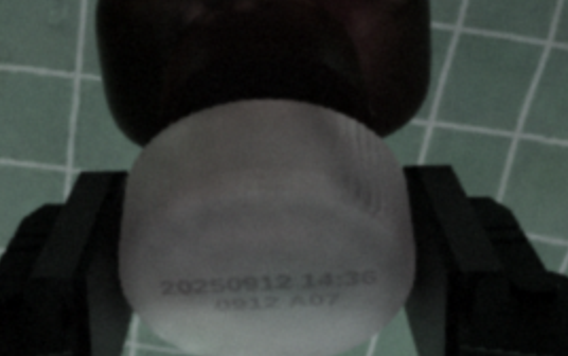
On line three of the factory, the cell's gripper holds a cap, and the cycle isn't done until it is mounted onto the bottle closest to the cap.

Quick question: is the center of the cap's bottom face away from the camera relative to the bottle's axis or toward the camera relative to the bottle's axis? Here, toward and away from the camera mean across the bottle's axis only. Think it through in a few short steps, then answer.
Leading end at [265, 200], bottle at [265, 150]
Gap along the axis ≈ 9.3 mm
Pushed straight on, it lands at [265, 166]
Its miss has a component of 15.8 px away from the camera
Scale that way ≈ 5.48 px/mm
Offset = 15.8 / 5.48 = 2.9 mm
=> away
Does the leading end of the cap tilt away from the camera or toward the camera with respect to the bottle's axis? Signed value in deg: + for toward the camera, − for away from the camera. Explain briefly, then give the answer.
Leading end at [265, 200]
10 mm back along its center line: [266, 253]
If it were straight, that would be at [266, 241]
The difference has a component of 14.2 px away from the camera
At about 5.82 px/mm, that's 14.2 / 5.82 = 2.4 mm
Its tail end leans asin(2.4 / 10) = 14° that way, so its leading end points toward the camera
=> 14
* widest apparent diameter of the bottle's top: 223 px
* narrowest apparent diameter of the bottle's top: 190 px
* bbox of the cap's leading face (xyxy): [125, 96, 406, 286]
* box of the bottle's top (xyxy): [154, 50, 377, 240]
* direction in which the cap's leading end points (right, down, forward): [-0.01, -0.65, 0.76]
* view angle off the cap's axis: 48°
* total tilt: 14°
